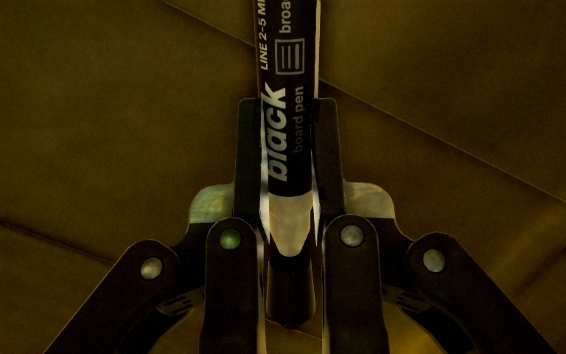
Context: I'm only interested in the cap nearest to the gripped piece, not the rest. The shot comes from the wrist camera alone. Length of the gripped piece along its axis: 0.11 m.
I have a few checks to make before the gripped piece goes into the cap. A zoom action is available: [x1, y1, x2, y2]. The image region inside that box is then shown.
[190, 90, 380, 280]
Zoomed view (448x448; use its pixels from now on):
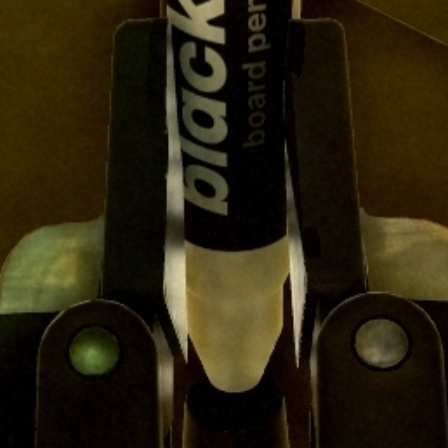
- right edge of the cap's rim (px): (282, 400)
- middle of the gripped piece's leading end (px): (234, 375)
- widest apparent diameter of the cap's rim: 95 px
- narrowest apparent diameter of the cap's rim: 62 px
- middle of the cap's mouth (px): (234, 401)
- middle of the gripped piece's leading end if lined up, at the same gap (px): (234, 385)
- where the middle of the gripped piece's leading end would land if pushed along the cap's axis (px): (235, 391)
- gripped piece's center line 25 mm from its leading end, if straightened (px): (231, 236)
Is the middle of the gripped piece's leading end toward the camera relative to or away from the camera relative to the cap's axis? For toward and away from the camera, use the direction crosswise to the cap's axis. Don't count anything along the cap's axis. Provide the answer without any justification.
away
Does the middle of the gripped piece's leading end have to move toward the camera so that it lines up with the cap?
yes
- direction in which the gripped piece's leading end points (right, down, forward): [0.02, 0.86, 0.52]
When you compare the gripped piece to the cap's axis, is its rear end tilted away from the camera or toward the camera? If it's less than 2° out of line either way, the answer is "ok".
ok
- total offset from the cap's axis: 2.4 mm
